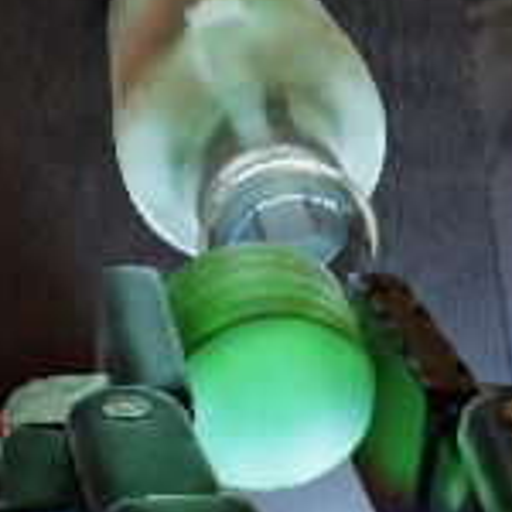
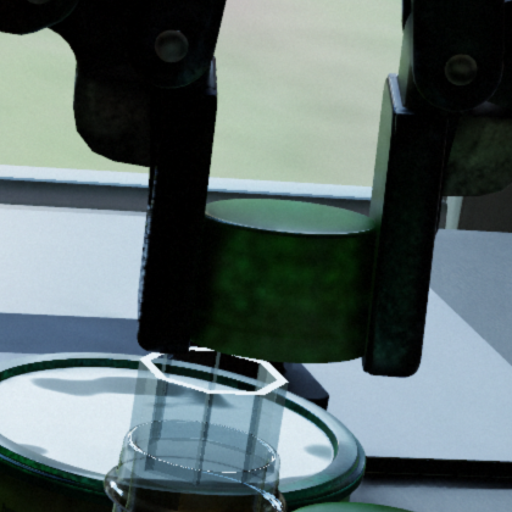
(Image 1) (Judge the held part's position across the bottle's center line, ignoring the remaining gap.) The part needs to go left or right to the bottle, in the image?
Right
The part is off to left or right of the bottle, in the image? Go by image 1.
Left
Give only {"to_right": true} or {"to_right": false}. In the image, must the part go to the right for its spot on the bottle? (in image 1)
{"to_right": true}
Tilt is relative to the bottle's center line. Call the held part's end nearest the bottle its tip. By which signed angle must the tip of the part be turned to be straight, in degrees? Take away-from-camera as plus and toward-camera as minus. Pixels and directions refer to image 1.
+6.0°
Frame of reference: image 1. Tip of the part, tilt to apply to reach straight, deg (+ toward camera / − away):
-6.0°
